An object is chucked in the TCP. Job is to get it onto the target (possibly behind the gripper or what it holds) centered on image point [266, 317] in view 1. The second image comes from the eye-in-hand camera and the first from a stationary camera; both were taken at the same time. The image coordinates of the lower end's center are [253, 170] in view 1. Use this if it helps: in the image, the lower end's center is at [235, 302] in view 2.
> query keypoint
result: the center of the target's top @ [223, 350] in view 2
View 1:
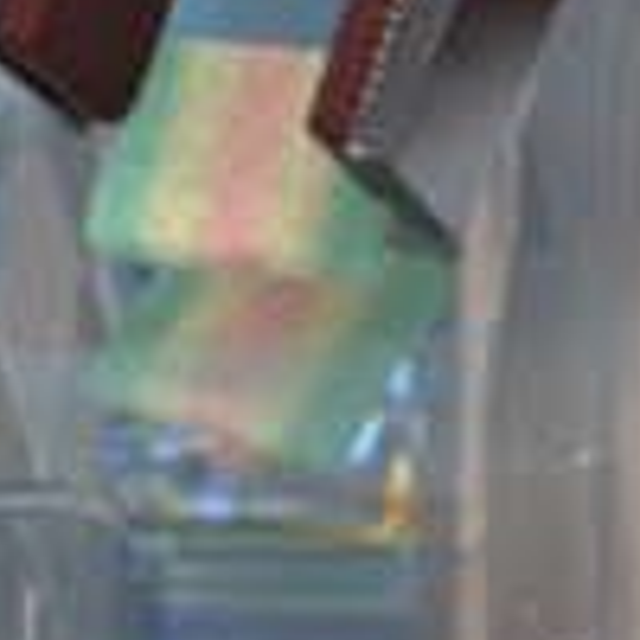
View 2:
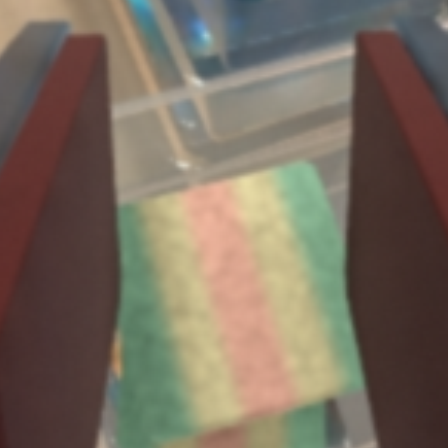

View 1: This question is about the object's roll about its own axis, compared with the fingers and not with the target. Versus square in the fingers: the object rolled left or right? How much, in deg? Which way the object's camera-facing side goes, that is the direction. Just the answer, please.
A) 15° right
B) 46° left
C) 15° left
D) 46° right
A

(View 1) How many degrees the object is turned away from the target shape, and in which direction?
16° counterclockwise

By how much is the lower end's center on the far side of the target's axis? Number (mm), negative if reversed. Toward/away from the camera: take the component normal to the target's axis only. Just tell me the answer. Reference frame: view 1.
0.2

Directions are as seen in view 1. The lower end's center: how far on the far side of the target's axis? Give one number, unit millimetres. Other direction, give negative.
0.2

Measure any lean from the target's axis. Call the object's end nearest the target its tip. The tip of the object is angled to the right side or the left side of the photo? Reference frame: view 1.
It is angled to the left side.

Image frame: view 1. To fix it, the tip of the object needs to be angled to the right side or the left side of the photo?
It needs to be angled to the right side.
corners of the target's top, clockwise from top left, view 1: [203, 193], [453, 257], [336, 454], [76, 378]
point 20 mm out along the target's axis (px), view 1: [247, 114]
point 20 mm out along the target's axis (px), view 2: [240, 276]
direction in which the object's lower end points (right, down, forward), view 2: [0.00, 0.55, 0.83]
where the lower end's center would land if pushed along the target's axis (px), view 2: [224, 352]
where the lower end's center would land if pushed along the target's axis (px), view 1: [267, 315]
